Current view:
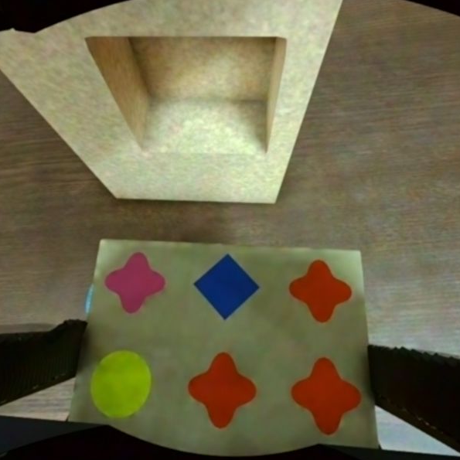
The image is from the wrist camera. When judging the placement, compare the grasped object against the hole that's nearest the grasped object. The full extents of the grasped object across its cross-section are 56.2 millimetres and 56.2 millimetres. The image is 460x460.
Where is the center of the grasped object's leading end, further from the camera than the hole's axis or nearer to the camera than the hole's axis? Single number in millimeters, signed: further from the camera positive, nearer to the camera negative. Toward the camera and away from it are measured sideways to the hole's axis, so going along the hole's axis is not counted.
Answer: -2

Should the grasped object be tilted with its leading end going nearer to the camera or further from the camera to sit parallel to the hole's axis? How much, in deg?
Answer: 0 deg

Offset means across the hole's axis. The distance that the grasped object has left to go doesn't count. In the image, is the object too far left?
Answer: No

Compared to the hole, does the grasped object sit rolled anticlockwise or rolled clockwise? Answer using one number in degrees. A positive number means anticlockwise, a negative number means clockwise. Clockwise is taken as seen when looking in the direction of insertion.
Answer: -1

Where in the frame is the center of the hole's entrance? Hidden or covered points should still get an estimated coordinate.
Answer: (195, 109)

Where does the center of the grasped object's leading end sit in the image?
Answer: (228, 266)

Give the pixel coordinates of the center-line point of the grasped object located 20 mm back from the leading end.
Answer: (225, 337)

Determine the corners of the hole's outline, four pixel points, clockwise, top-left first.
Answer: (81, 35), (289, 36), (266, 154), (141, 151)

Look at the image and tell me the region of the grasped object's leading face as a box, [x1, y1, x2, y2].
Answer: [100, 234, 362, 284]

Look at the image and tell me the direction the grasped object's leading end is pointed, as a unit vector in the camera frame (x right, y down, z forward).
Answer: [0.06, -0.95, 0.31]

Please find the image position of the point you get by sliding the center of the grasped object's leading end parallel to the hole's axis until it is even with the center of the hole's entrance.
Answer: (235, 108)
